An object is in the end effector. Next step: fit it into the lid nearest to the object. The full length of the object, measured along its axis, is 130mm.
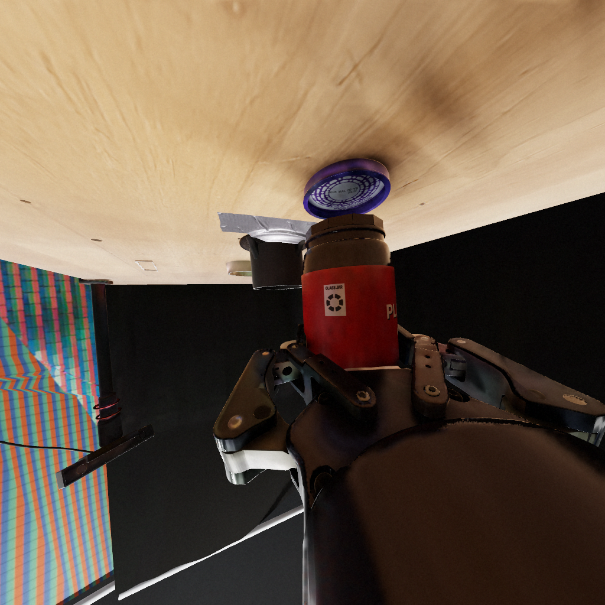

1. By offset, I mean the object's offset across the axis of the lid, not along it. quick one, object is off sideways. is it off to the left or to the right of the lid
to the left
